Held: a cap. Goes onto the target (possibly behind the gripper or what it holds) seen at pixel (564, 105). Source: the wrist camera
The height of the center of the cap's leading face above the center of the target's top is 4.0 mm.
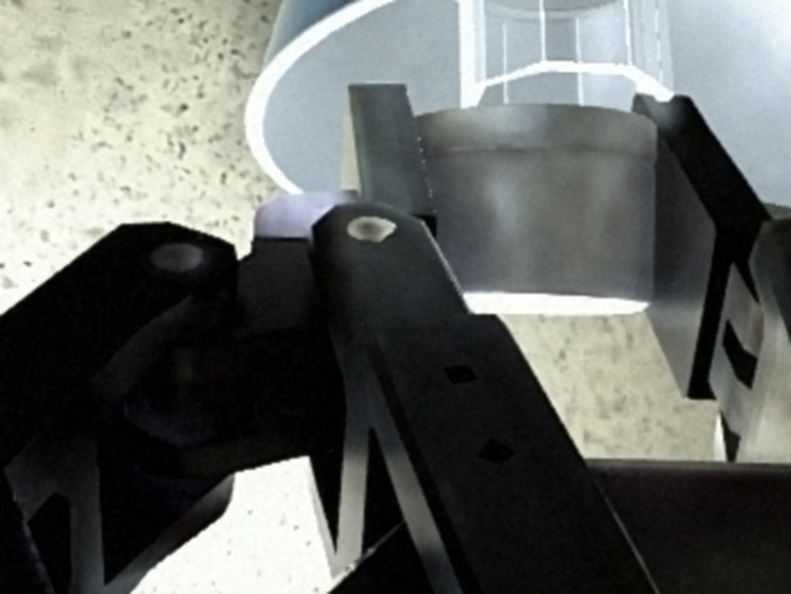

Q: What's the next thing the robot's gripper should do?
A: Tilt the cap's tail end 9.9° toward the viewer, pivoting on its leading end. Move the cap 5 mm to the right and 3 mm away from the viewer. Then guide it straight on.

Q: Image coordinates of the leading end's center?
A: [525, 128]

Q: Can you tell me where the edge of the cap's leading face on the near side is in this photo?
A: [521, 101]

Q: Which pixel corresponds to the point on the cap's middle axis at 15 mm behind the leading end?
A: [525, 250]

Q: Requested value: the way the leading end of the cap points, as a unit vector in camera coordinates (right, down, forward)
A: [0.03, -0.98, 0.20]

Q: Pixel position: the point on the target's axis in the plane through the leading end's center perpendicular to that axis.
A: [565, 135]

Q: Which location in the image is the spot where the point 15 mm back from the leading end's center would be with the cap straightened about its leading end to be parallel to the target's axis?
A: [528, 246]

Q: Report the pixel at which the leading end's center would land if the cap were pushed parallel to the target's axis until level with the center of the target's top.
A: [524, 98]
